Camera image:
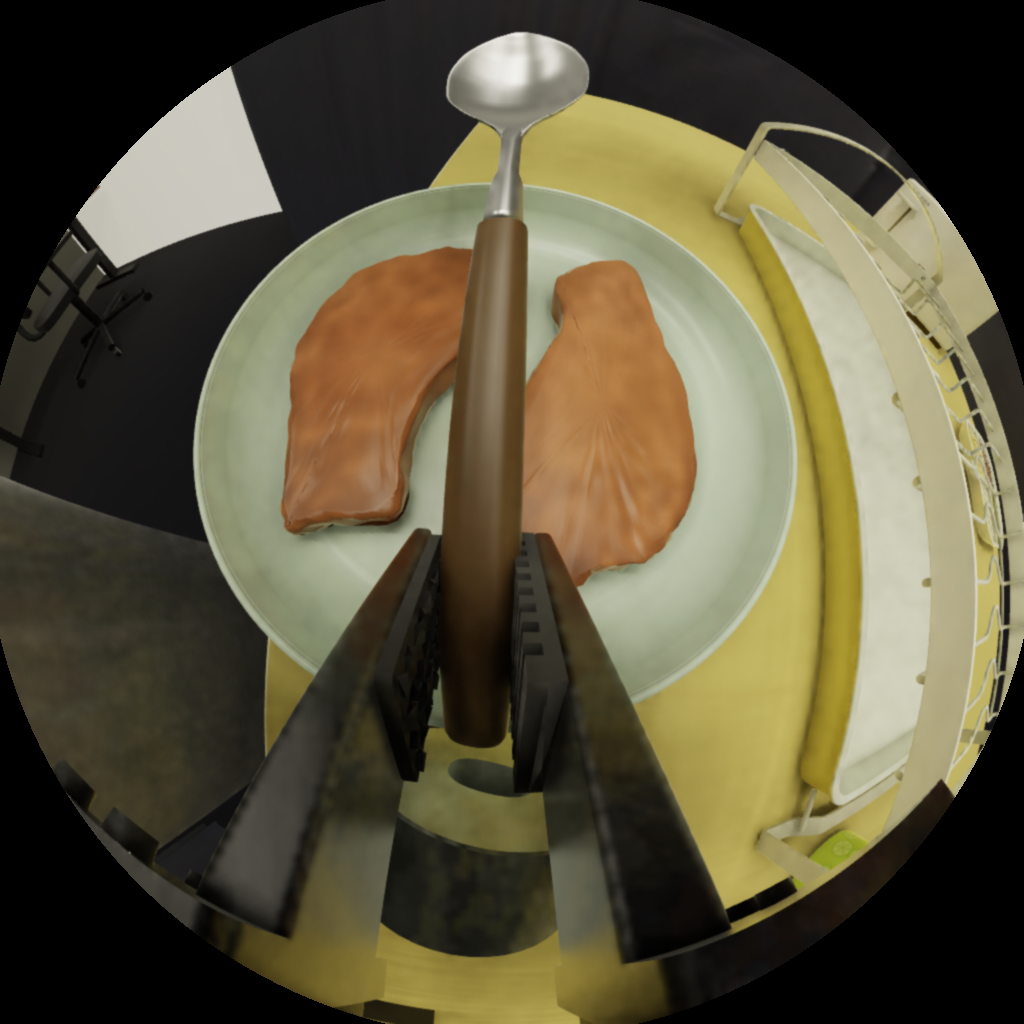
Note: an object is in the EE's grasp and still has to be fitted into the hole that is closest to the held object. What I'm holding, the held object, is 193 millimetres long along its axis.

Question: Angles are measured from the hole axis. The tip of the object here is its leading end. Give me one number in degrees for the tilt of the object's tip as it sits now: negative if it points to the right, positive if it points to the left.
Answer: -8°
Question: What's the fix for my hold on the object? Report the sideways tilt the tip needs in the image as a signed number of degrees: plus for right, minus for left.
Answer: -8°
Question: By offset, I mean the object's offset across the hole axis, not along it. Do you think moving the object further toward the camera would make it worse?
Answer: No
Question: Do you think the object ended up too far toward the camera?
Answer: No
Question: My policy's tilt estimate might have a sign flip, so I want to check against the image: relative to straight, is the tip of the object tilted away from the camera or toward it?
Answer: The tip is tilted away from the camera.
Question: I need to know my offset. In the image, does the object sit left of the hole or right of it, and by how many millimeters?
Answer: Left of it, 5.0 mm
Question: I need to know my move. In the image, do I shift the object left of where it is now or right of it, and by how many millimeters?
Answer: Right of it, 5.0 mm
